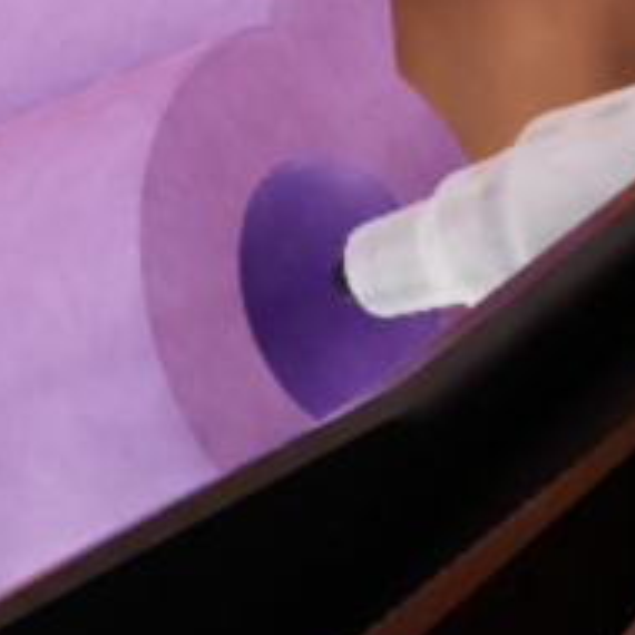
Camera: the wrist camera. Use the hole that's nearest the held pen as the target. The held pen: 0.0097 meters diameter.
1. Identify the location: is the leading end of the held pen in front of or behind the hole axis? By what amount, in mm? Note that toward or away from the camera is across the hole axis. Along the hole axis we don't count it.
5.1 mm in front

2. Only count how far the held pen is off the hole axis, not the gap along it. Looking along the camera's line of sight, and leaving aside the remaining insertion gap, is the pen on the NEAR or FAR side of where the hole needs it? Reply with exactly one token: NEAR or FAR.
NEAR

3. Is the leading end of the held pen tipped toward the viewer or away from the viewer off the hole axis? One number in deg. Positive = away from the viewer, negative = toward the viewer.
0

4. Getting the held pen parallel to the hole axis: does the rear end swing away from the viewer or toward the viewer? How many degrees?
0°

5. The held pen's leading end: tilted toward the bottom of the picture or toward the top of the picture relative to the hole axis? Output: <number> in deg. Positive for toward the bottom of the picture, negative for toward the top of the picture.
-1
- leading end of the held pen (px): x=340, y=280
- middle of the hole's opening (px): x=341, y=292
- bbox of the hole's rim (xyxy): [238, 152, 438, 434]
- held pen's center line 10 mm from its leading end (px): x=490, y=237
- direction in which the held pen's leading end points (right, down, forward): [-0.69, 0.29, 0.66]
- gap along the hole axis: 4.7 mm
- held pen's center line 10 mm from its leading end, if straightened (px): x=489, y=234
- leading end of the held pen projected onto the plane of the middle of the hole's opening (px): x=275, y=301
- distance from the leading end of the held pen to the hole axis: 5.2 mm
